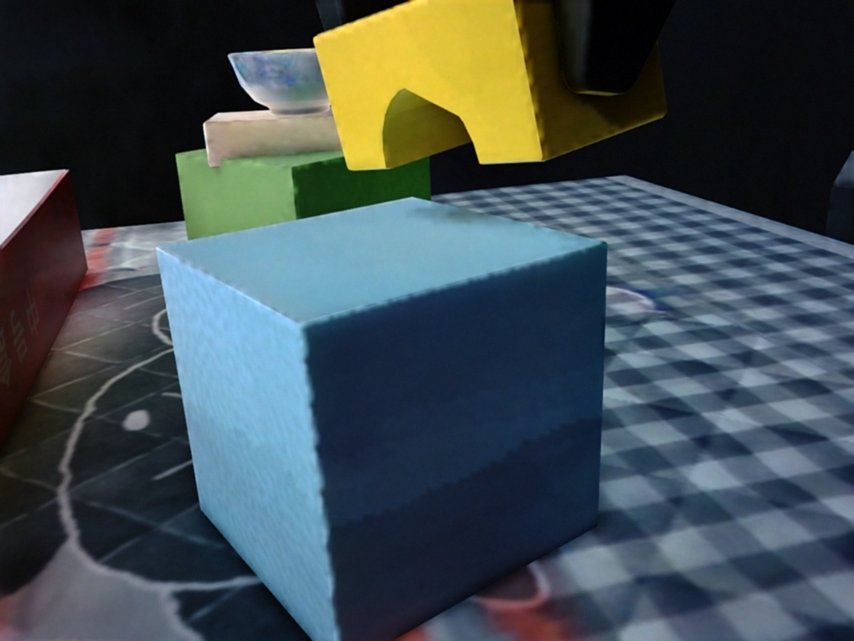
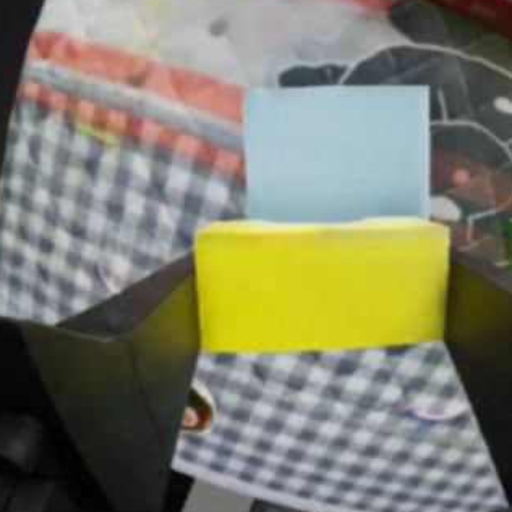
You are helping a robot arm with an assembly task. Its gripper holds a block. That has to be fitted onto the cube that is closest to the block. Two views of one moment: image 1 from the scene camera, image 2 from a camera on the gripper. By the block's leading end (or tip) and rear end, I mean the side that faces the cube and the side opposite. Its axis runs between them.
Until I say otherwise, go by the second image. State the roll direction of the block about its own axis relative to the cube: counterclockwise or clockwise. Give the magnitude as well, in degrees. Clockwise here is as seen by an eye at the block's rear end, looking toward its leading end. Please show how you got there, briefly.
Across its leading end, its midline runs from (214,270) to (413,263)
Matched to the cube, that would run from (214,271) to (413,262)
So it's rolled about 1° clockwise
So: clockwise, 1°
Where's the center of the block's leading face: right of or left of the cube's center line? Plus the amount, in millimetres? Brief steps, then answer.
Leading end at (316,268), cube at (338,182)
Gap along the axis ≈ 15.0 mm
Pushed straight on, it lands at (318,252)
Its miss has a component of 18.5 px left
Scale that way ≈ 3.13 px/mm
Offset = 18.5 / 3.13 = 5.9 mm
So: left, 5.9 mm
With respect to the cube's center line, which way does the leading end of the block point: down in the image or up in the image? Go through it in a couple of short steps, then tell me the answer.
Leading end at (316,268)
20 mm back along its center line: (323,285)
If it were straight, that would be at (312,296)
The difference has a component of 10.4 px up in the image
At about 3.72 px/mm, that's 10.4 / 3.72 = 2.8 mm
Its rear end leans asin(2.8 / 20) = 8° that way, so its leading end points down in the image
So: down
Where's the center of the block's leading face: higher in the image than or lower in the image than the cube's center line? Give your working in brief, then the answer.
Leading end at (316,268), cube at (338,182)
Gap along the axis ≈ 15.0 mm
Pushed straight on, it lands at (318,252)
Its miss has a component of 70.3 px down in the image
Scale that way ≈ 3.04 px/mm
Offset = 70.3 / 3.04 = 23.1 mm
So: lower
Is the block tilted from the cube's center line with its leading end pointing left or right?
left
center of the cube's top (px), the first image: (371,242)
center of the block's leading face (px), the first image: (489,147)
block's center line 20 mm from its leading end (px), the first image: (466,35)
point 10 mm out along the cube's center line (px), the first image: (367,188)
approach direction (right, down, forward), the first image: [0.05, 0.94, 0.35]
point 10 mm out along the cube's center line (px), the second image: (338,187)
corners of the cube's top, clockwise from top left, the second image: (240,89), (430,84), (427,271), (250,273)
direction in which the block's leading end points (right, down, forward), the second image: [-0.02, -0.08, 1.00]
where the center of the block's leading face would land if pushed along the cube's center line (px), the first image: (491,226)
